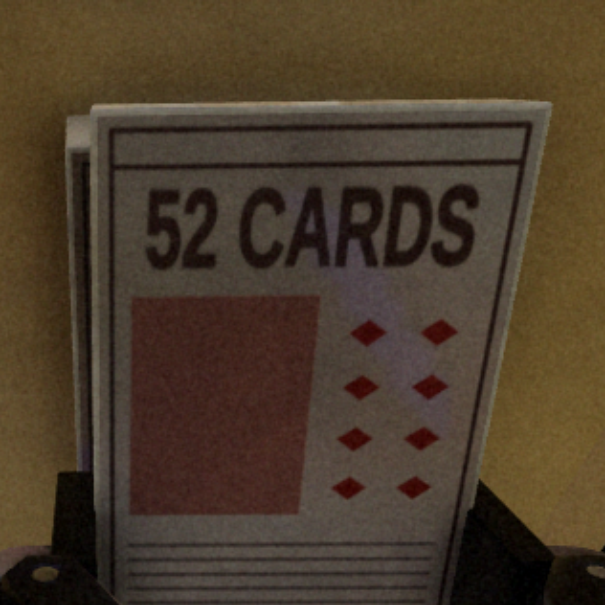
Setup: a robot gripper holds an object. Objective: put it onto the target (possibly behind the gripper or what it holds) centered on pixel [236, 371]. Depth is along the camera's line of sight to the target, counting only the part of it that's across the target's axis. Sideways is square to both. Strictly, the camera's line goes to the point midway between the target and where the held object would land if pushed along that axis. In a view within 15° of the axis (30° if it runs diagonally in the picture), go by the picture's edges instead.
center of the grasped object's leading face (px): [272, 370]
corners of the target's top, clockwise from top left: [62, 144], [456, 134], [361, 534], [78, 540]
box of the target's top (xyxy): [62, 134, 456, 540]
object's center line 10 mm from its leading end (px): [283, 388]
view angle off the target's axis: 33°
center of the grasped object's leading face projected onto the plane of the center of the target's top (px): [260, 335]
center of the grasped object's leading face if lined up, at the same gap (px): [246, 407]
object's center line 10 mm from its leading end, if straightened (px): [283, 400]

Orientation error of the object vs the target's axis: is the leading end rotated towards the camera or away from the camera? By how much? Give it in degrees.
13° away

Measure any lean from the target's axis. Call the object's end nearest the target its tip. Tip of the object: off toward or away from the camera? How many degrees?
Away, 13°

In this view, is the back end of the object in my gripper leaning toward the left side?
No

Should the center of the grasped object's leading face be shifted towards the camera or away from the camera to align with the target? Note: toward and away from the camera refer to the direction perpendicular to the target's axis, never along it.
away

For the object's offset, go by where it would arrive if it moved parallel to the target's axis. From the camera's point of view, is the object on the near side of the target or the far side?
The near side.

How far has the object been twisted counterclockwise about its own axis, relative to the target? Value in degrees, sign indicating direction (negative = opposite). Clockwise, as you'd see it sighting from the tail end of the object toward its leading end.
-1

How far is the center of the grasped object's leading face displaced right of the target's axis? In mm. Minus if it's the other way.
6.6
